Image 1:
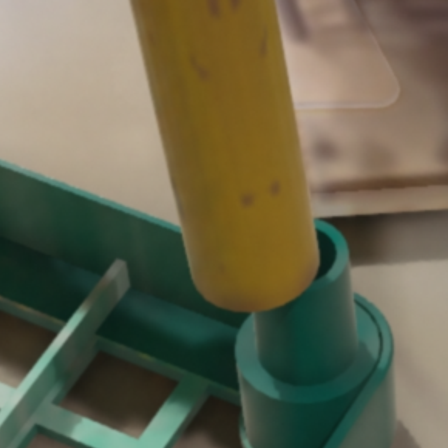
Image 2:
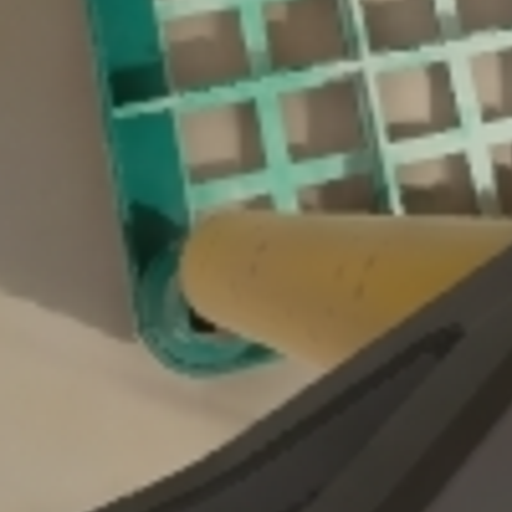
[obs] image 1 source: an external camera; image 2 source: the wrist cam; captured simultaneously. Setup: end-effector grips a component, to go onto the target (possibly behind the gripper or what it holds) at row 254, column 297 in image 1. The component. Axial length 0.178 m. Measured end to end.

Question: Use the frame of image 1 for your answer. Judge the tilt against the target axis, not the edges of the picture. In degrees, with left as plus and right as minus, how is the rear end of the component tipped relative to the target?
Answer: +3°

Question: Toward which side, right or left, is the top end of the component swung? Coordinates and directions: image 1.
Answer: left

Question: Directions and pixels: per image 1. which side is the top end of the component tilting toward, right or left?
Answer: left

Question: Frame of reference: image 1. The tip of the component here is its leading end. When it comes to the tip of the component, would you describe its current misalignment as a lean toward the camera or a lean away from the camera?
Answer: Toward

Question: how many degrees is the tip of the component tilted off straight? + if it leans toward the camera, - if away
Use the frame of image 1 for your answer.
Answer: +3°

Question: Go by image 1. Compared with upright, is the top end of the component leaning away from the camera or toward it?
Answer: away

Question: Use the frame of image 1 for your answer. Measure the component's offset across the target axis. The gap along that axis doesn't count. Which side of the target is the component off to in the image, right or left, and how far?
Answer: Left, 7 mm

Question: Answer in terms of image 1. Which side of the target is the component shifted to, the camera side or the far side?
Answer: The camera side, 4 mm.

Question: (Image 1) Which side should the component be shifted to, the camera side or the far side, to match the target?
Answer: The far side, 4 mm.

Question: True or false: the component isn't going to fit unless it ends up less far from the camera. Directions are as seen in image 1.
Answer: False
